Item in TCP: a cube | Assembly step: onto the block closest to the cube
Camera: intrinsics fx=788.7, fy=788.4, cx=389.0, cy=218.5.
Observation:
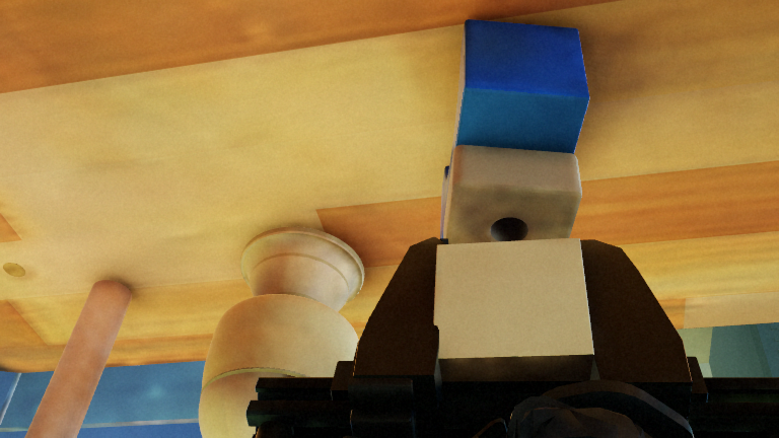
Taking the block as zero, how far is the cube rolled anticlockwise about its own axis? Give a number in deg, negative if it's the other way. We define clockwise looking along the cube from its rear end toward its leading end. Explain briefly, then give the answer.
Across its leading end, its midline runs from (444, 287) to (579, 281)
Matched to the block, that would run from (444, 278) to (577, 290)
So it's rolled about 11° anticlockwise
=> 11
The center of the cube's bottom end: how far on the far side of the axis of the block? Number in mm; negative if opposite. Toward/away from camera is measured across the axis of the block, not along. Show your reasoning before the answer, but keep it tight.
Leading end at (510, 284), block at (509, 230)
Gap along the axis ≈ 20.3 mm
Pushed straight on, it lands at (507, 218)
Its miss has a component of 12.3 px nearer to the camera
Scale that way ≈ 2.87 px/mm
Offset = 12.3 / 2.87 = 4.3 mm
=> -4.3
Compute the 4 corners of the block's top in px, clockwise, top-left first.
(452, 181), (585, 192), (559, 274), (441, 265)
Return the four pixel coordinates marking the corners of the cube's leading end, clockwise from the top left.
(436, 244), (579, 237), (578, 321), (450, 325)
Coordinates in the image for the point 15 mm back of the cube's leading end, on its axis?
(512, 340)
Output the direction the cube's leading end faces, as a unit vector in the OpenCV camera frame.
[0.07, -0.72, 0.69]
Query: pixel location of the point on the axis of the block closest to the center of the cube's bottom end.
(512, 296)
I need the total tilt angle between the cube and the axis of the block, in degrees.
0
